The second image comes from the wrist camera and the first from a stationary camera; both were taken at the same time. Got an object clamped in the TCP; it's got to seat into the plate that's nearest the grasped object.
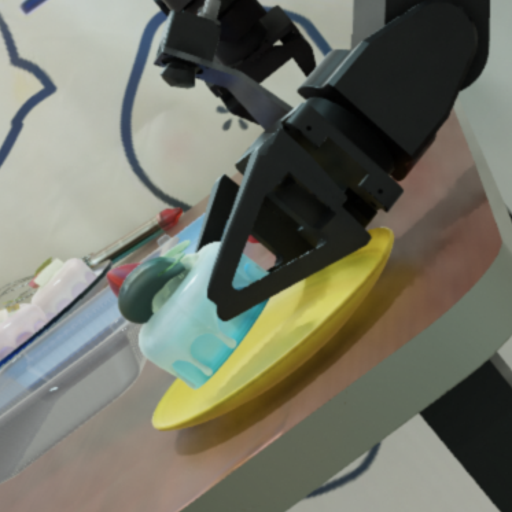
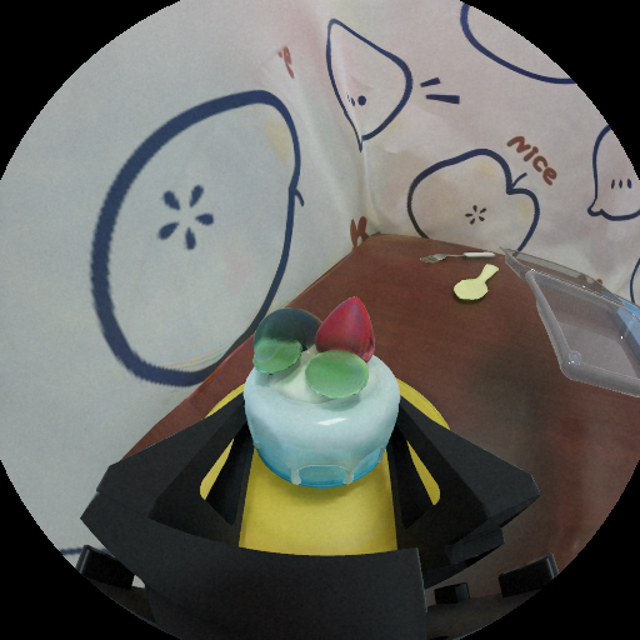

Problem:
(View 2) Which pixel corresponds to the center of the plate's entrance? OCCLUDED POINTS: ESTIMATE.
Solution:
[317, 467]
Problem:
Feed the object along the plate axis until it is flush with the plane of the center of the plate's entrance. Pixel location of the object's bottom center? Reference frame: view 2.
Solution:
[321, 438]
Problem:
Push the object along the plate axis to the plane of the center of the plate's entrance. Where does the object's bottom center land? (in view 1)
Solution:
[245, 346]
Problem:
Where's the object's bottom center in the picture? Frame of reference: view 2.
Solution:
[320, 431]
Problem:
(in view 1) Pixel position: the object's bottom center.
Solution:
[234, 334]
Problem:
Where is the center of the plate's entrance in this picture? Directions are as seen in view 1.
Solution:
[272, 323]
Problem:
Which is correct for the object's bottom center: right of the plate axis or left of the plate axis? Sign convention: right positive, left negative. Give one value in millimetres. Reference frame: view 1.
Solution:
-17.0
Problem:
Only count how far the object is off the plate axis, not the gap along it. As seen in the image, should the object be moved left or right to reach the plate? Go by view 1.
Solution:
Right
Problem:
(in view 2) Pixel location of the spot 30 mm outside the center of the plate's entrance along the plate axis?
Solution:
[311, 442]
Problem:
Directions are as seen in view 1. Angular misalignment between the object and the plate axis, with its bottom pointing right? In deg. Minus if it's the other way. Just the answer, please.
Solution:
+13
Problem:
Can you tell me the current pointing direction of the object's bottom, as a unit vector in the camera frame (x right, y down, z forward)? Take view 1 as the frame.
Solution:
[0.77, 0.60, 0.24]
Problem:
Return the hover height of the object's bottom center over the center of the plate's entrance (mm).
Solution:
8.2 mm
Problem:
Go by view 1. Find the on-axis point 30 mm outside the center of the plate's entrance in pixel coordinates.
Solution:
[233, 277]
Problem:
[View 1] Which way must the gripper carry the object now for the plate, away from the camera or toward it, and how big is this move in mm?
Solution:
Away from the camera, 1.8 mm.
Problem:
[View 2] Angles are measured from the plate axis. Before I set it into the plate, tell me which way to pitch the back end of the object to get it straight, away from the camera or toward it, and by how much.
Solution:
Toward the camera by 12°
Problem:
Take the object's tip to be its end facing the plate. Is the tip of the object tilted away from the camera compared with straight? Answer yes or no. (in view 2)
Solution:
no
